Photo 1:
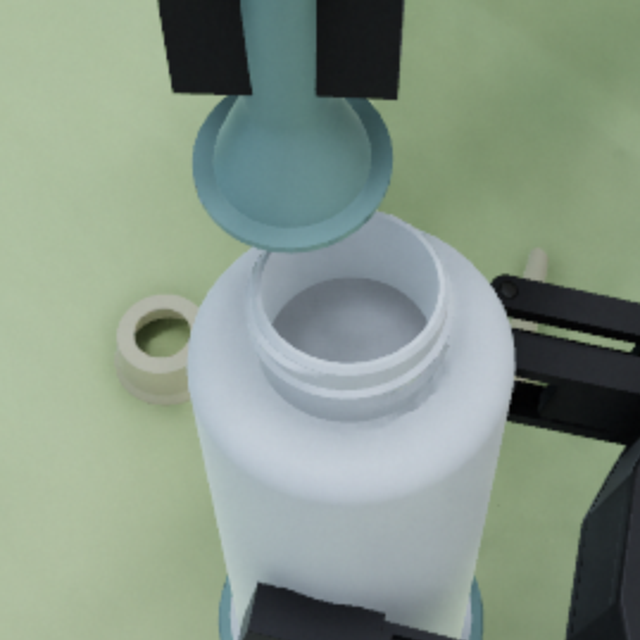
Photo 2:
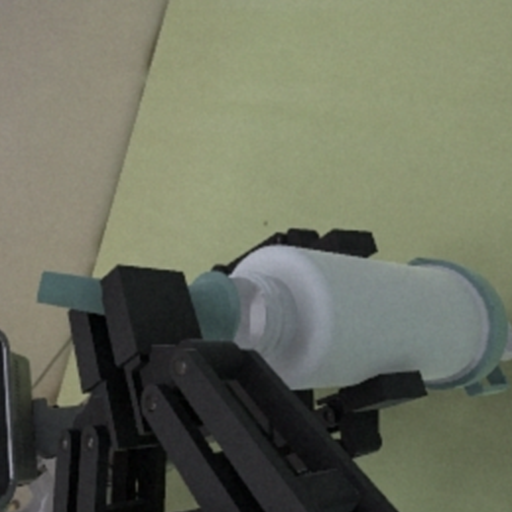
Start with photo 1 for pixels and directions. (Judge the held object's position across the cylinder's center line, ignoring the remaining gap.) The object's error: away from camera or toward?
Away from the camera.

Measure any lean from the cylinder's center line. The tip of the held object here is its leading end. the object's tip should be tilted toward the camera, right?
yes

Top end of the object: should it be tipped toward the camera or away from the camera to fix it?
away

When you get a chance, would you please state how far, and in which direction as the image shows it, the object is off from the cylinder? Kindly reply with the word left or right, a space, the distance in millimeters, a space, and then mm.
left 6 mm

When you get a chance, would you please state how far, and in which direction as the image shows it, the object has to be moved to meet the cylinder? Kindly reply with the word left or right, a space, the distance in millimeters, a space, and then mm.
right 6 mm

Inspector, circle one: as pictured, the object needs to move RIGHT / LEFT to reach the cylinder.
Right
